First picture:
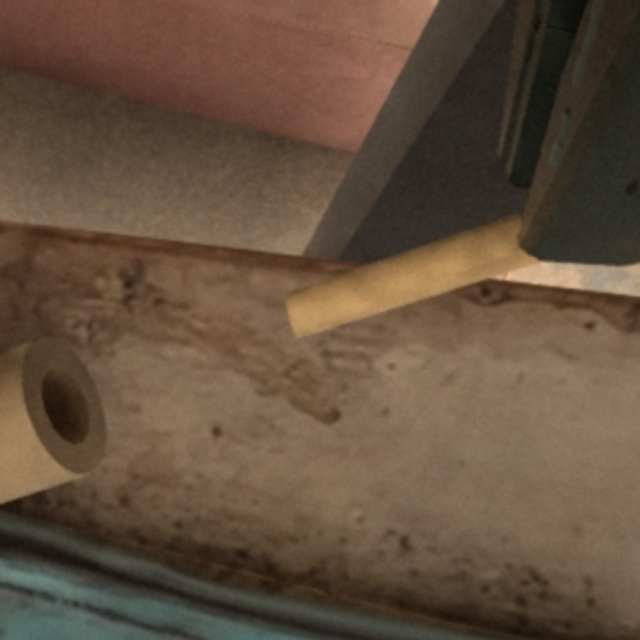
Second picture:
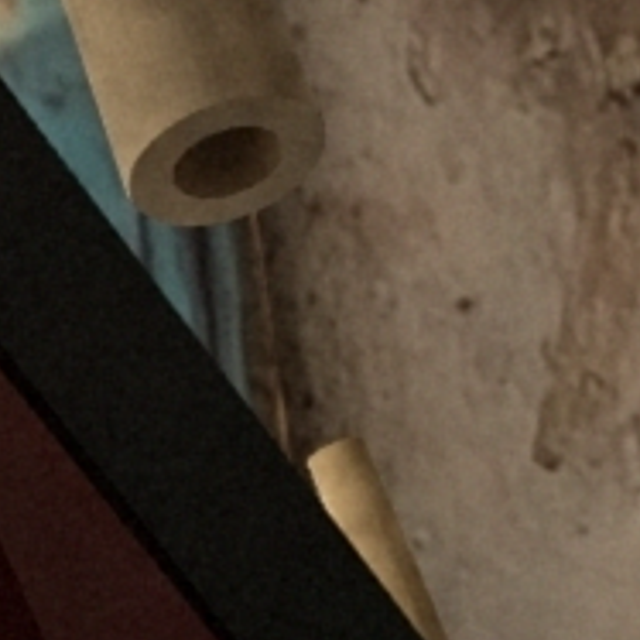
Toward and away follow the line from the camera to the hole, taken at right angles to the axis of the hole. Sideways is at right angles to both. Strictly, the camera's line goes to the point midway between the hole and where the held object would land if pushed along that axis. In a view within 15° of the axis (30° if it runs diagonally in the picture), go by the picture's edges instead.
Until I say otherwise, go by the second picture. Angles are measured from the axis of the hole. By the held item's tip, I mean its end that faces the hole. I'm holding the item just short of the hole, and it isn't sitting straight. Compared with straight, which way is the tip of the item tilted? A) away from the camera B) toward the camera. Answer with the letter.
B
